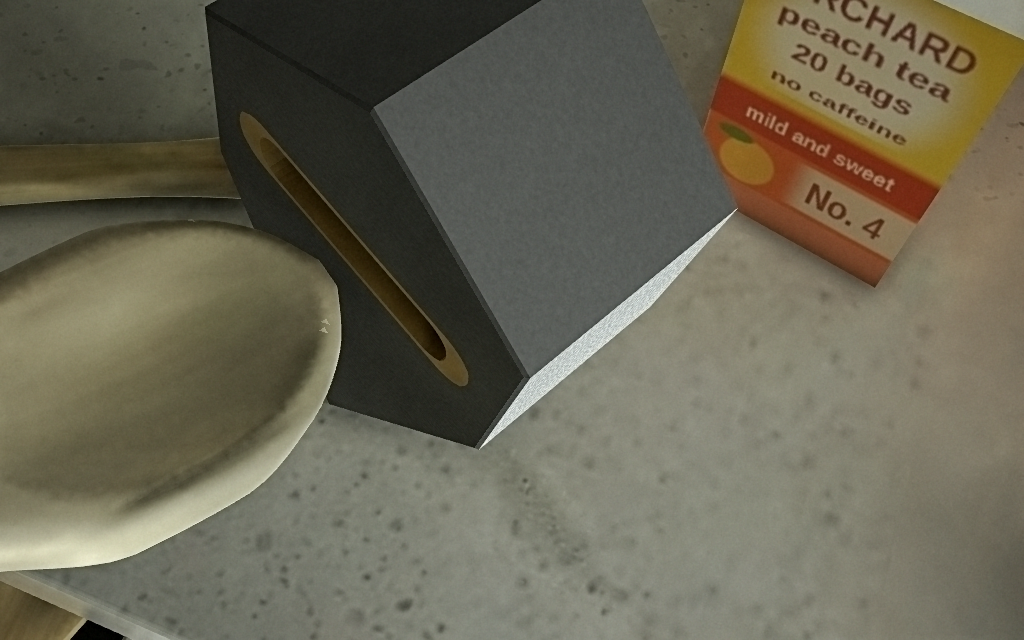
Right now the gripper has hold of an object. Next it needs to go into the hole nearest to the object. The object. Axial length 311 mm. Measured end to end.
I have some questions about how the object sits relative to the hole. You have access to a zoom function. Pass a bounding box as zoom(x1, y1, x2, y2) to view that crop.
zoom(0, 50, 580, 630)
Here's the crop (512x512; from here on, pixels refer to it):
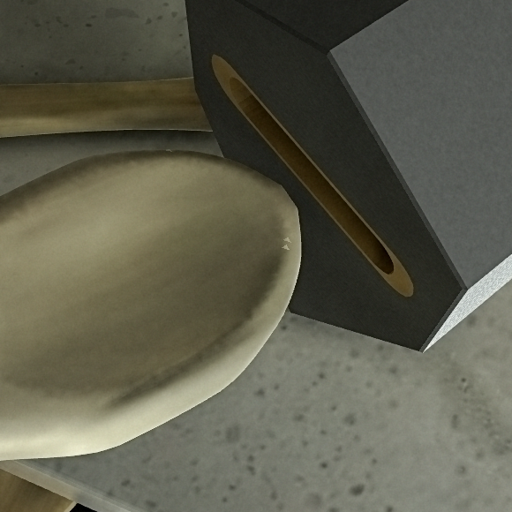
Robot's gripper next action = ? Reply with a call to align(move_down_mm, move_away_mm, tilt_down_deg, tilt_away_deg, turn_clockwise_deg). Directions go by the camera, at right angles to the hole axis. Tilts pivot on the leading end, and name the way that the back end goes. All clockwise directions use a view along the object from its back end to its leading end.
align(-1.9, -1.2, 7, 5, 0)
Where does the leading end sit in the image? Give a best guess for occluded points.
(289, 200)
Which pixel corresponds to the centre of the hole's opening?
(309, 175)
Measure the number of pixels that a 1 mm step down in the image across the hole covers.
4.7
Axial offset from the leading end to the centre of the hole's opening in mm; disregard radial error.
6 mm
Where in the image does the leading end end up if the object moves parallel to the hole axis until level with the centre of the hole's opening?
(313, 183)
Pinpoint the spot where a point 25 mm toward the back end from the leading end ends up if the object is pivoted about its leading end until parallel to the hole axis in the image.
(191, 269)
